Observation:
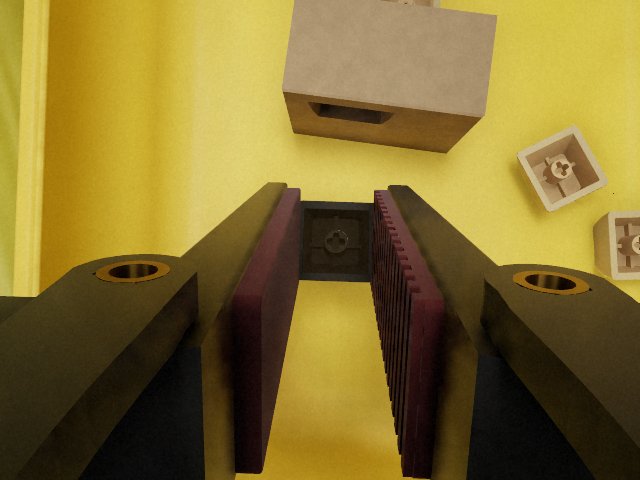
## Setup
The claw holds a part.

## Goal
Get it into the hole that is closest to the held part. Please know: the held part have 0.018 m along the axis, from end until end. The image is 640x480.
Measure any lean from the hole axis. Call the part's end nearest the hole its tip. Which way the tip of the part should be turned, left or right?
It should be turned to the right.
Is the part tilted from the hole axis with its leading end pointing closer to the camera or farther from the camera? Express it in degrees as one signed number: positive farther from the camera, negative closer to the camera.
11
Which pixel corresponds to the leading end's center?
(336, 206)
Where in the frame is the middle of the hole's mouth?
(350, 114)
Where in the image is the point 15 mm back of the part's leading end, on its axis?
(334, 270)
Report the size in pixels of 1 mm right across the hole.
4.3
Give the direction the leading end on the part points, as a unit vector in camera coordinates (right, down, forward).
[0.03, -0.97, 0.24]
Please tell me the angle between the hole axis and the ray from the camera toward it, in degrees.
75°
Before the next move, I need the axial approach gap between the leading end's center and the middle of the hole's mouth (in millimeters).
21.9 mm
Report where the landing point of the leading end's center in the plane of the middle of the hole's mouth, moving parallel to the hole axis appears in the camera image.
(349, 114)
